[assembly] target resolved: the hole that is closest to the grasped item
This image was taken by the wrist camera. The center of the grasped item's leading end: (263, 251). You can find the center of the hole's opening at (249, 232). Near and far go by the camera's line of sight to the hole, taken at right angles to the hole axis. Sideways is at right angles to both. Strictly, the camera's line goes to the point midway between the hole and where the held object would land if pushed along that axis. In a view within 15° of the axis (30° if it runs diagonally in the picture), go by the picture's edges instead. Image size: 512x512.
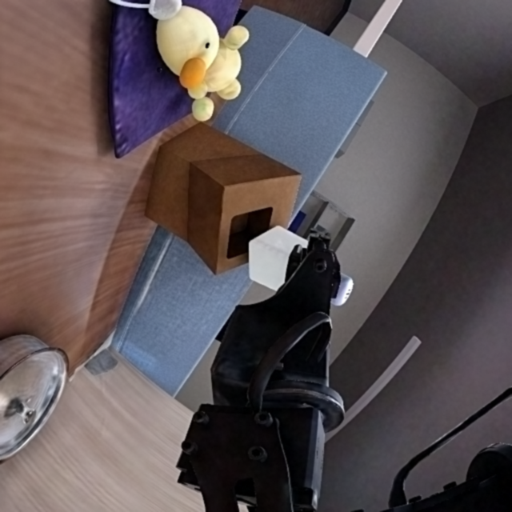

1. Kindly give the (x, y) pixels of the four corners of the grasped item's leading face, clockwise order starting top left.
(247, 240), (277, 224), (275, 259), (248, 278)

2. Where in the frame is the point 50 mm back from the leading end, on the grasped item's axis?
(316, 277)

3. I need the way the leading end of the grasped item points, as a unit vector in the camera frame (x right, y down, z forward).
[-0.74, -0.38, 0.56]

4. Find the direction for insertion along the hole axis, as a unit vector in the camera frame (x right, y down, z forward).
[-0.61, -0.57, 0.54]

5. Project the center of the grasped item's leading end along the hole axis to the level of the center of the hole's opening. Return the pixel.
(258, 246)

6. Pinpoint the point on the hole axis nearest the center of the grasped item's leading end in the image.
(255, 237)

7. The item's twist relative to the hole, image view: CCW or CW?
CCW

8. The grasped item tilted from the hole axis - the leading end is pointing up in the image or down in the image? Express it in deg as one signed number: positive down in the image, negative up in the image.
13

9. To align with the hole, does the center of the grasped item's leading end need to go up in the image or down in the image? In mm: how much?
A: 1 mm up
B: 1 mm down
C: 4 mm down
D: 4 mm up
D

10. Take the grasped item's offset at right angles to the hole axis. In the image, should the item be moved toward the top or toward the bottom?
Top

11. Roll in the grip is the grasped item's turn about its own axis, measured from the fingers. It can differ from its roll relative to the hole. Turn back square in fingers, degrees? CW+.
+7°

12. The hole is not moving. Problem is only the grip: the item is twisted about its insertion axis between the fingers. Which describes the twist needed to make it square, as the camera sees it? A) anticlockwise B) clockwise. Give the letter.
B

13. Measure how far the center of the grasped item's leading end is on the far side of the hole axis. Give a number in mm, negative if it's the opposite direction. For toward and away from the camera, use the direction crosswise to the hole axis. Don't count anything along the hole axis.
20

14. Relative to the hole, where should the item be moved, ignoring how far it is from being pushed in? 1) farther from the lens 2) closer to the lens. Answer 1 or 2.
2
